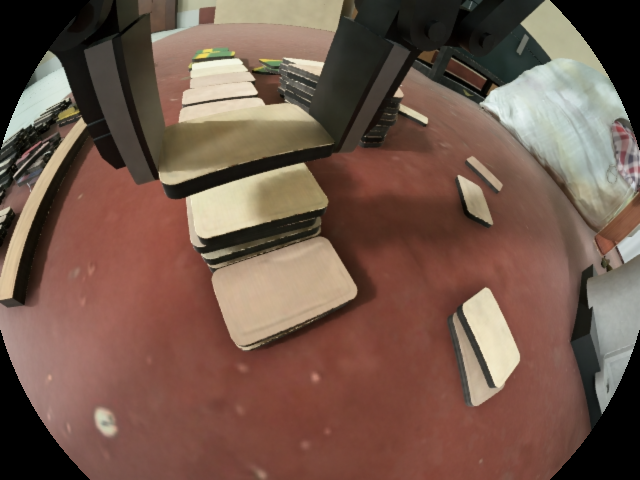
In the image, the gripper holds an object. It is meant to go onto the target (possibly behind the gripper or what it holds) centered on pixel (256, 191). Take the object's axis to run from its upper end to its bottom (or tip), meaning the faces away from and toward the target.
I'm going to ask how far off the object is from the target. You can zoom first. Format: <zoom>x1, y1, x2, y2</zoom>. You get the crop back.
<zoom>110, 60, 430, 380</zoom>
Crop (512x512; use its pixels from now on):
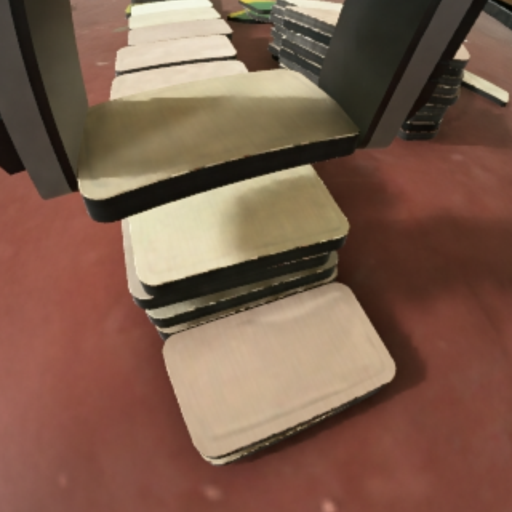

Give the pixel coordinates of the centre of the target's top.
[234, 210]

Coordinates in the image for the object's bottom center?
[212, 135]

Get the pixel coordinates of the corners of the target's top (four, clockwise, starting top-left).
[125, 193], [306, 157], [357, 233], [138, 290]

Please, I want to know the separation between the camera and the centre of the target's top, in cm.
8.3 cm

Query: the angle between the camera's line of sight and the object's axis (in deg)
57

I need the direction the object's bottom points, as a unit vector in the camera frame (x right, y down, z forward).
[-0.22, 0.56, 0.80]

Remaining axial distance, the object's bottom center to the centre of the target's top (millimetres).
21.7 mm

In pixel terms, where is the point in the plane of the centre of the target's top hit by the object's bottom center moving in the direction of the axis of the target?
[215, 219]

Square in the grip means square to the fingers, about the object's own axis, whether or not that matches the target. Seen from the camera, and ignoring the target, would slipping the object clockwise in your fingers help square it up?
Yes

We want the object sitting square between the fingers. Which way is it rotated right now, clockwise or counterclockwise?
Right now it's rotated counterclockwise, by 10°.

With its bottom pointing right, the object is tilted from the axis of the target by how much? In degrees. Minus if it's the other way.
-1

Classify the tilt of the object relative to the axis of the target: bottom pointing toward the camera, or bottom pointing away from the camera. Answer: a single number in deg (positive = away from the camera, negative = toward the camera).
0

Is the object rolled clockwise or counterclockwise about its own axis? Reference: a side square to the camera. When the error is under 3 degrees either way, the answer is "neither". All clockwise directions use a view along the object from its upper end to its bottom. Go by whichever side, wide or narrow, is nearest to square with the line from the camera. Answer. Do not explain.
Counterclockwise

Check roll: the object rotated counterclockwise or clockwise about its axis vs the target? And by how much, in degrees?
8 degrees counterclockwise

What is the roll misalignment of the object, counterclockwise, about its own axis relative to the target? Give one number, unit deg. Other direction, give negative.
8

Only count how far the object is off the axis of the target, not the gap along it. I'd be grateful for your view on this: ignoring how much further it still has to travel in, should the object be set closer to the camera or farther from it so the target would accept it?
farther

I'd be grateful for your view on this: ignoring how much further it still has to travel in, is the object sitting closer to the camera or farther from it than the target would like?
closer
